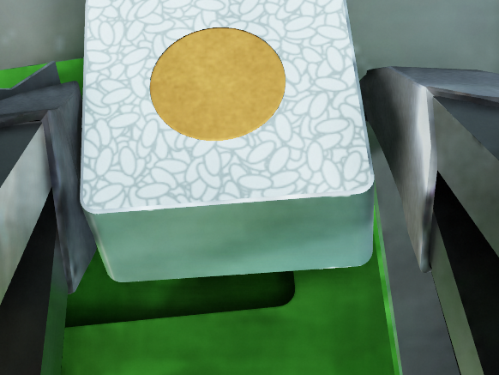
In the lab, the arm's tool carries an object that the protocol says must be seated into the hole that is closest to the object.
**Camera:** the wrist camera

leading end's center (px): [230, 160]
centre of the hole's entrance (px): [160, 199]
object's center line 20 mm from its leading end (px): [218, 86]
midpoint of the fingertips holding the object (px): [223, 93]
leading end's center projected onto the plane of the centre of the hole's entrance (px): [235, 174]
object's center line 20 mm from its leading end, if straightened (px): [205, 88]
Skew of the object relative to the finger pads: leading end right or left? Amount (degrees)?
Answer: right, 1°
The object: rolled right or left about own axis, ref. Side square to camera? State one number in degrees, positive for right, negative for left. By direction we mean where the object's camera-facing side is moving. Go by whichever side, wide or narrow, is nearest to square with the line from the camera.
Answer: -5
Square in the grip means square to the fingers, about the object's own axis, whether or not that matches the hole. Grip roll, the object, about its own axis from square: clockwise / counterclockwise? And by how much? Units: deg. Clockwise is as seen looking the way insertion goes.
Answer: 0°
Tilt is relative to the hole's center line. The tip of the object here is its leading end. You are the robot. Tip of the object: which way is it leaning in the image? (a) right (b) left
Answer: b
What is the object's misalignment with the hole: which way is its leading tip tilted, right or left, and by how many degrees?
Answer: Left, 5 degrees
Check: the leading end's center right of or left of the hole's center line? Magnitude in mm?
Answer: right, 12 mm
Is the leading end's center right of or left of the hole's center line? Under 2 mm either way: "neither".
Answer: right
